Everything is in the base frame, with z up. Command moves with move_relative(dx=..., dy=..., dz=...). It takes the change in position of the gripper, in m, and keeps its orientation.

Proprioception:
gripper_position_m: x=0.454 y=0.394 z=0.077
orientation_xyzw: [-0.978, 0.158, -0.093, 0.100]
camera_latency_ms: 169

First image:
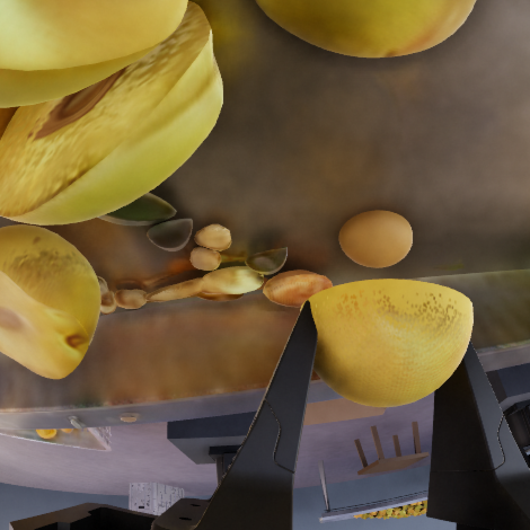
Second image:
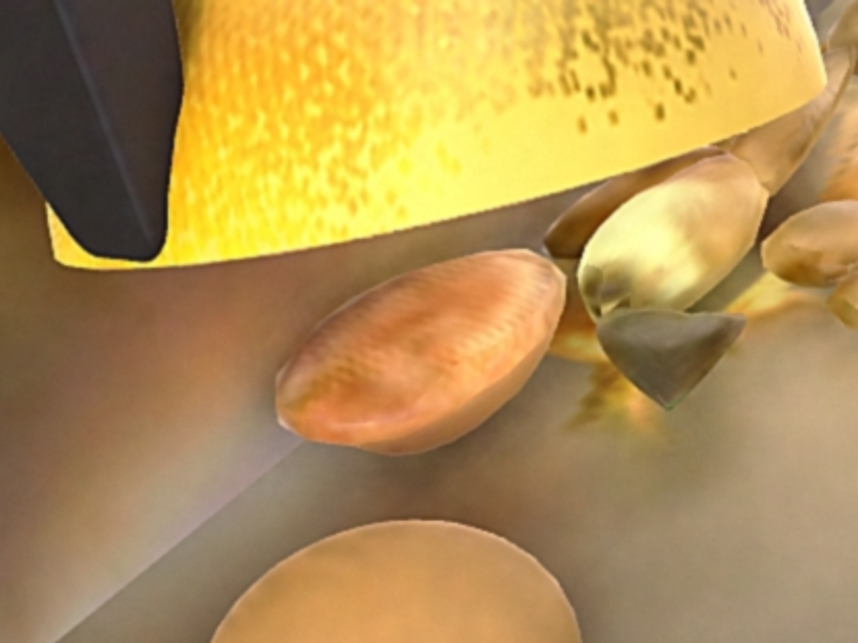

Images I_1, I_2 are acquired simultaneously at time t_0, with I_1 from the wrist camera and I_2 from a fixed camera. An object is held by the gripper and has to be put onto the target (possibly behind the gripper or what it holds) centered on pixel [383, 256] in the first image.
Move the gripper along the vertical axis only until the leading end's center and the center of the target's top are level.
move_relative(dx=0.000, dy=0.000, dz=-0.032)
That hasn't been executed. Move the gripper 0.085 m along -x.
move_relative(dx=-0.085, dy=0.000, dz=0.000)
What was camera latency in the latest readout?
169 ms
